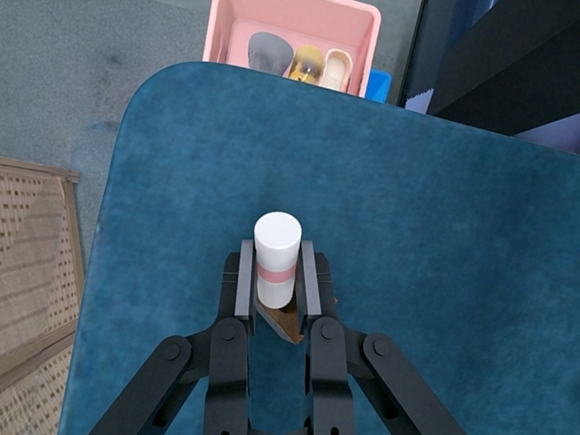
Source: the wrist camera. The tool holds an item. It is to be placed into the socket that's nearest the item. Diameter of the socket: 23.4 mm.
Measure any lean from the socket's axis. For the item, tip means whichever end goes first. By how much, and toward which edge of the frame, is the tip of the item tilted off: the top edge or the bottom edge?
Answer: 22° toward the bottom edge

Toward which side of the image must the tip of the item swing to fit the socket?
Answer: Left

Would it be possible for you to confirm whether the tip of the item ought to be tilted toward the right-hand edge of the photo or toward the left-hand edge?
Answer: It ought to be tilted toward the left-hand edge.

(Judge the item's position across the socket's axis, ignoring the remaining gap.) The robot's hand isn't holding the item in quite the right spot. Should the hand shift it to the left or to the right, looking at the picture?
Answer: It should shift it to the right.

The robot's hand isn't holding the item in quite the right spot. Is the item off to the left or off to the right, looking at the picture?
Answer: It's off to the left.

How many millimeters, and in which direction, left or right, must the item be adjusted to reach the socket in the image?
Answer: 11.6 mm, right
